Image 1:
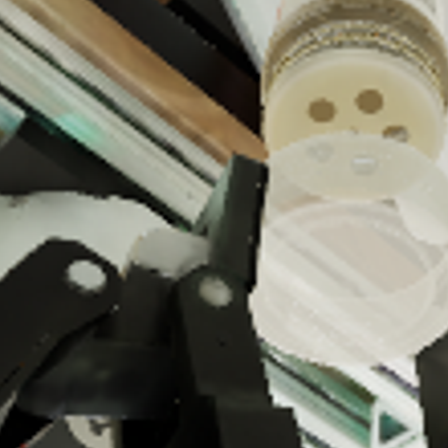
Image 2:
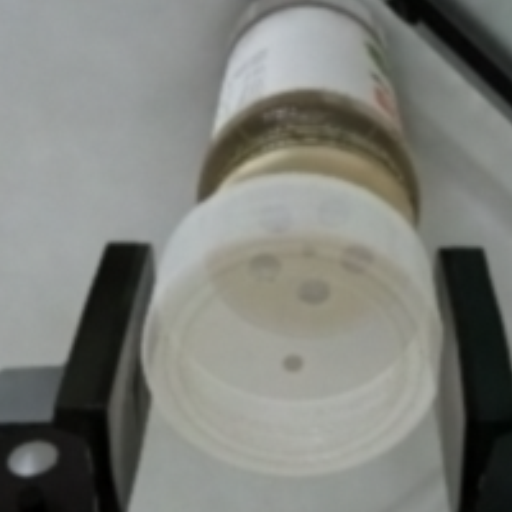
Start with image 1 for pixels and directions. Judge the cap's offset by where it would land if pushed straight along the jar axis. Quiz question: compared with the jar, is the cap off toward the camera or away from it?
Away from it

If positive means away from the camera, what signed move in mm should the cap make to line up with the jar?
-5.1 mm

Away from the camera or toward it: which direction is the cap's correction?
Toward the camera.
